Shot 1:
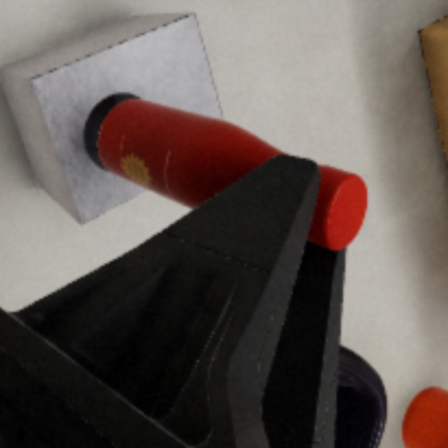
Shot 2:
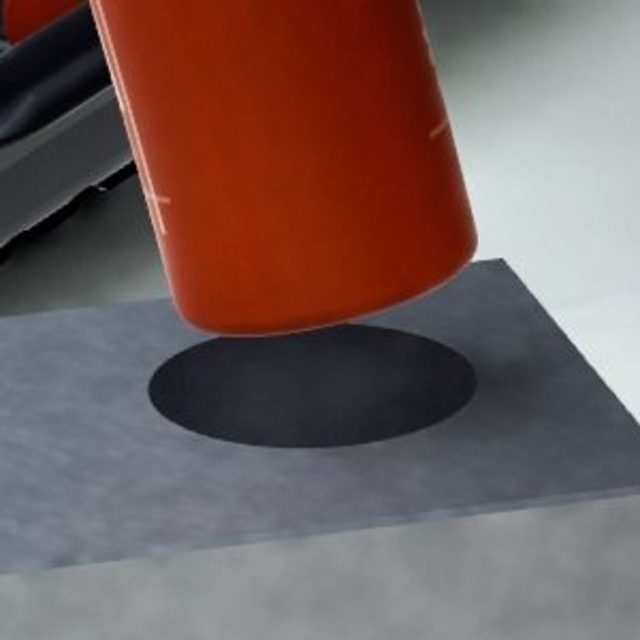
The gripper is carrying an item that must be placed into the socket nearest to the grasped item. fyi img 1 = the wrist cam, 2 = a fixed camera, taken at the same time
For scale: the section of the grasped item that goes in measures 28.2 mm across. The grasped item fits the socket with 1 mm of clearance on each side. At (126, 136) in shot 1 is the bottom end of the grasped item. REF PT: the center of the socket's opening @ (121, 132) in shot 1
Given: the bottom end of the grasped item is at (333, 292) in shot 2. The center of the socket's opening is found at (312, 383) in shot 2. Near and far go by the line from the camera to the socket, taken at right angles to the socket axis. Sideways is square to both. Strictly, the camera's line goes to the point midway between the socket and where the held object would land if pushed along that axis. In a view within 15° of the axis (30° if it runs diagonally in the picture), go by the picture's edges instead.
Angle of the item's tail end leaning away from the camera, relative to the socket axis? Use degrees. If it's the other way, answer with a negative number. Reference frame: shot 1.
14
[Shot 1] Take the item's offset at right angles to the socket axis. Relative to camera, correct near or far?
Far
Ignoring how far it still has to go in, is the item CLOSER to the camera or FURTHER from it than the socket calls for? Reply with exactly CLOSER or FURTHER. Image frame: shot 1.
CLOSER
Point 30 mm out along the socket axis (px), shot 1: (162, 150)
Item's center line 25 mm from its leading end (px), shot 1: (177, 155)
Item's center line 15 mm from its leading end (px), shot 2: (292, 136)
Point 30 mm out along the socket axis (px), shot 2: (302, 72)
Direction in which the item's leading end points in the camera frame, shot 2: [0.27, 0.92, 0.28]
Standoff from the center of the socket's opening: 9 mm
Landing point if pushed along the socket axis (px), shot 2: (336, 386)
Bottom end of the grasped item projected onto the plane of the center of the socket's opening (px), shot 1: (115, 132)
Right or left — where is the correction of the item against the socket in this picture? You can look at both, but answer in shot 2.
Left
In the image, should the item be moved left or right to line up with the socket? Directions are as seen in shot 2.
Left
